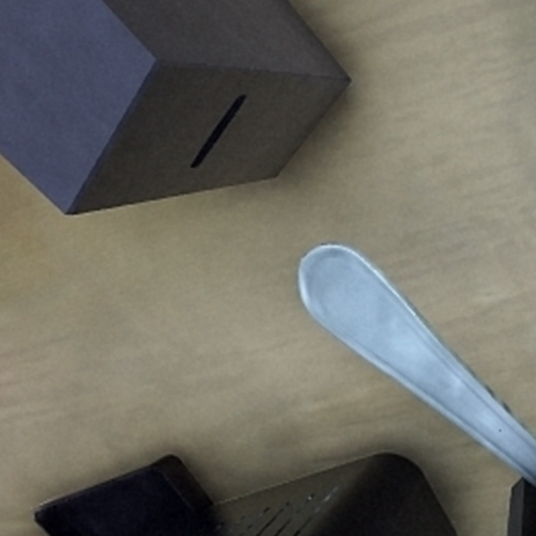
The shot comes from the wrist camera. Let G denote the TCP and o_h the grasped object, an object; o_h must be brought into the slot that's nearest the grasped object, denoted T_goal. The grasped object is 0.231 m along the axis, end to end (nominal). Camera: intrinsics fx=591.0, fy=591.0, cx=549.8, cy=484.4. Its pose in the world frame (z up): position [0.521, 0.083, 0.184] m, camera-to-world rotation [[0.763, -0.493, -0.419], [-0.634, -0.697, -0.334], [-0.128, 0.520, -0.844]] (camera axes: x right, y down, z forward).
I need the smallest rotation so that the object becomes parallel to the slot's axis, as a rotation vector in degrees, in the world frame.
[4, 0, -9]
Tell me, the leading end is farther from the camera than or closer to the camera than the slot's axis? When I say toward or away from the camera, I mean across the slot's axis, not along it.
Closer
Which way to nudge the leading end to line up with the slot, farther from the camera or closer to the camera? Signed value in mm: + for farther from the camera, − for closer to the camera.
6.3
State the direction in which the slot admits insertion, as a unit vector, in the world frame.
[0.00, 1.00, 0.00]
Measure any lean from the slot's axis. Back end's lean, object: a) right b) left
a
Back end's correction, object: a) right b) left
b
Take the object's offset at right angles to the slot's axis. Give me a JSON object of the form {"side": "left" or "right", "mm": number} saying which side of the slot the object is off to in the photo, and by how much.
{"side": "left", "mm": 4.7}
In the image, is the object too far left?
Yes
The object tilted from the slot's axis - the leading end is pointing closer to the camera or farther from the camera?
Farther
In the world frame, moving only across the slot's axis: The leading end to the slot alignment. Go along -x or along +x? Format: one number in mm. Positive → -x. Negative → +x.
-1.2
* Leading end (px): (304, 258)
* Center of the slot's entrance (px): (217, 132)
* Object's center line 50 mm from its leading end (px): (475, 409)
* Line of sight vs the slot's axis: 70°
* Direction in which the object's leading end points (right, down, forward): [-0.73, -0.65, -0.20]
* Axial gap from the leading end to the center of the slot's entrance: 30.1 mm
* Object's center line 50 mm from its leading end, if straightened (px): (458, 422)
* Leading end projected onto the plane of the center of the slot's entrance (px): (191, 137)
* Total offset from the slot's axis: 7.8 mm
